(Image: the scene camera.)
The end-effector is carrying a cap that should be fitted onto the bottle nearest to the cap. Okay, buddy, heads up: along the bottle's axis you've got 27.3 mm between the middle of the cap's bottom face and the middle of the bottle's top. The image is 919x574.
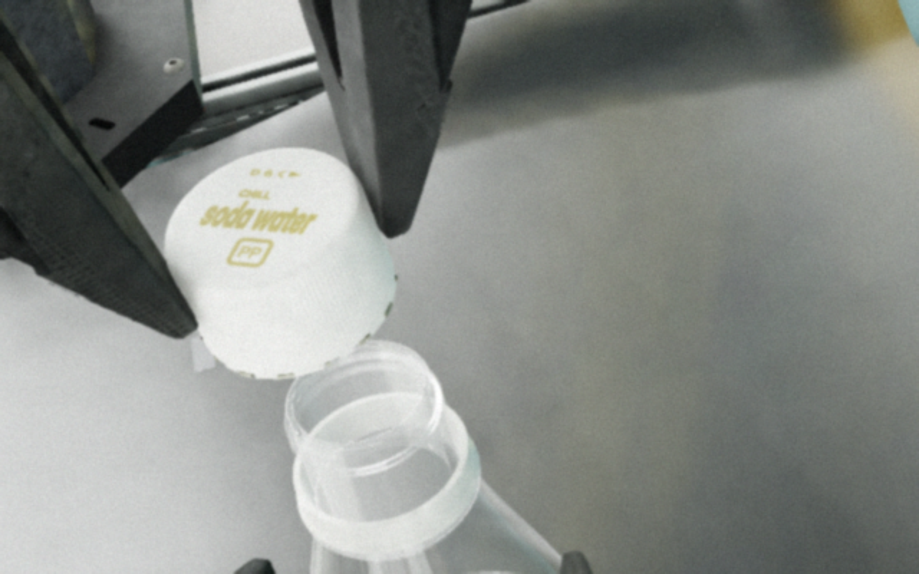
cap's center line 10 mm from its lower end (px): (278, 255)
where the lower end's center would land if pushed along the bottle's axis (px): (344, 426)
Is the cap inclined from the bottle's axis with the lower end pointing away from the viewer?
yes
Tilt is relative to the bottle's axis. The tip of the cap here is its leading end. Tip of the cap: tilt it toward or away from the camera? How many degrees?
Toward, 3°
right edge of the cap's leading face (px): (395, 263)
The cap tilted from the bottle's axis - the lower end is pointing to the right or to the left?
right
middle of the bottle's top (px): (357, 392)
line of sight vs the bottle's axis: 47°
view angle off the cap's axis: 47°
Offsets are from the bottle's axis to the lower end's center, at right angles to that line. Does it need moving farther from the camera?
Yes.
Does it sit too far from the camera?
No.
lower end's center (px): (298, 301)
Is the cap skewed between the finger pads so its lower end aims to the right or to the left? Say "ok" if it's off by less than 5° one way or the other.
ok
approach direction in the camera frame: [0.20, 0.73, 0.65]
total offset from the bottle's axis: 7.3 mm
